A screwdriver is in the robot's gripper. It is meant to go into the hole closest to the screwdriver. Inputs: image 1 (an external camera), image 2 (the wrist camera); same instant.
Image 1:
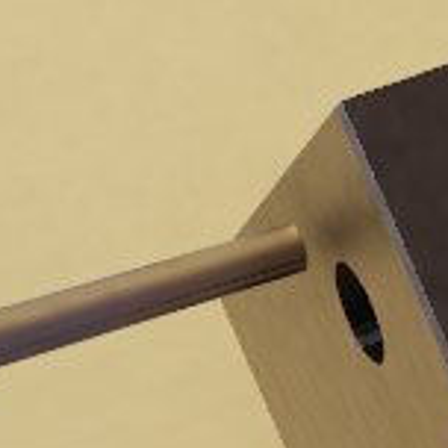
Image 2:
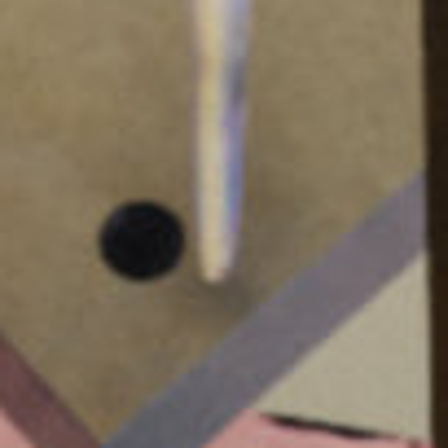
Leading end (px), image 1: (297, 247)
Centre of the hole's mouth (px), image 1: (359, 313)
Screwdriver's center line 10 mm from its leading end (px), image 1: (177, 283)
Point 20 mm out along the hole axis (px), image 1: (117, 406)
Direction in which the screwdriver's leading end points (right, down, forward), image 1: [0.83, -0.32, 0.46]
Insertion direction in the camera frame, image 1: [0.83, -0.37, 0.41]
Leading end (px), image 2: (216, 261)
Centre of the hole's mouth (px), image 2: (141, 240)
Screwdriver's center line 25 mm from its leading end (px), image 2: (217, 166)
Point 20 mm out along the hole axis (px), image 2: (139, 149)
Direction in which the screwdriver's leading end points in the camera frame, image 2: [0.01, 0.48, 0.88]
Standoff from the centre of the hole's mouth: 1.5 mm
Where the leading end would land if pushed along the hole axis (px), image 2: (216, 267)
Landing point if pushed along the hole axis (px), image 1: (315, 240)

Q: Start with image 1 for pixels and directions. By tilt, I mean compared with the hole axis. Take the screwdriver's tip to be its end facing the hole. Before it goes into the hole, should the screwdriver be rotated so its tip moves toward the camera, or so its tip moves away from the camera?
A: It should be rotated so its tip moves toward the camera.

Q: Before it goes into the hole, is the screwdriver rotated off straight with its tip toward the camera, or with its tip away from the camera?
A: It's rotated with its tip away from the camera.

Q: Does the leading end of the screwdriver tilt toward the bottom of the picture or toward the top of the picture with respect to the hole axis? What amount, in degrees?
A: 3.2° down

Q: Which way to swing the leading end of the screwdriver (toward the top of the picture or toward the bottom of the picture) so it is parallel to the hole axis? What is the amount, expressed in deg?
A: 3.2° up

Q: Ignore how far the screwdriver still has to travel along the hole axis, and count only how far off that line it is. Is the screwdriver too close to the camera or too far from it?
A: Too far

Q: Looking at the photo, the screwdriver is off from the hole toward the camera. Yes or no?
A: No
